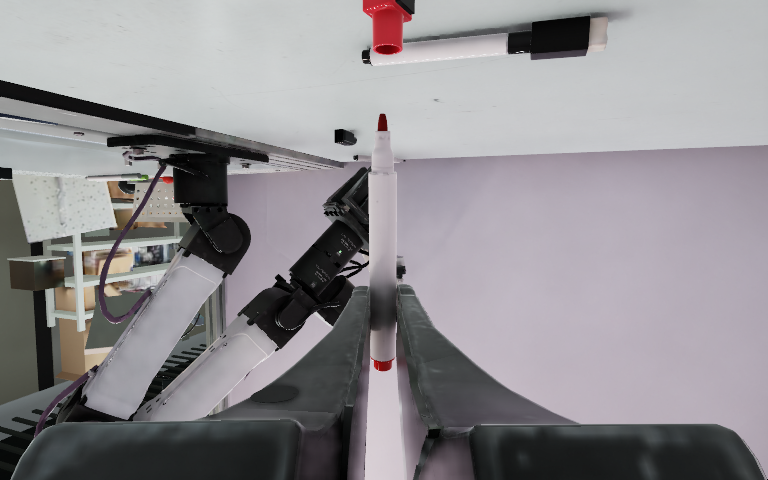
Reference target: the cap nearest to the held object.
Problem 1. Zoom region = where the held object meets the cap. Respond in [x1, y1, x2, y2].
[250, 0, 500, 250]
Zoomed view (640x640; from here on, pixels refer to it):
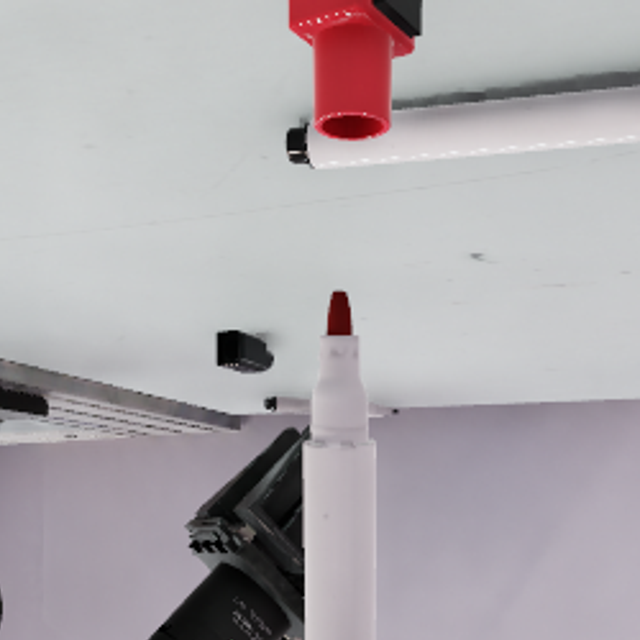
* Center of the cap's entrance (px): [352, 127]
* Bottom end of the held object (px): [339, 290]
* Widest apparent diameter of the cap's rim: 62 px
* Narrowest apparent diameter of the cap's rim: 23 px
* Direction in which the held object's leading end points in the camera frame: [0.00, -0.96, -0.28]
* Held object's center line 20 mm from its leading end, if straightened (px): [339, 457]
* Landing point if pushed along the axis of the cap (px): [339, 127]
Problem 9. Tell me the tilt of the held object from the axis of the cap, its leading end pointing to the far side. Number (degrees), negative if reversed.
-12
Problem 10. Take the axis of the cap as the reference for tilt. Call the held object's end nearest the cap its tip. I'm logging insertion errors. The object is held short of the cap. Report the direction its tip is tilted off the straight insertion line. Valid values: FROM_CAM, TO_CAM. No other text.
TO_CAM
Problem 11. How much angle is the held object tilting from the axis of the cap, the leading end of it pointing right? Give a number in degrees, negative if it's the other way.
0
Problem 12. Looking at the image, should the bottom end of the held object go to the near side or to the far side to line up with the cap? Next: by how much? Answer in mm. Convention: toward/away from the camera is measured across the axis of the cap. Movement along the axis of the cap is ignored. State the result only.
0 mm
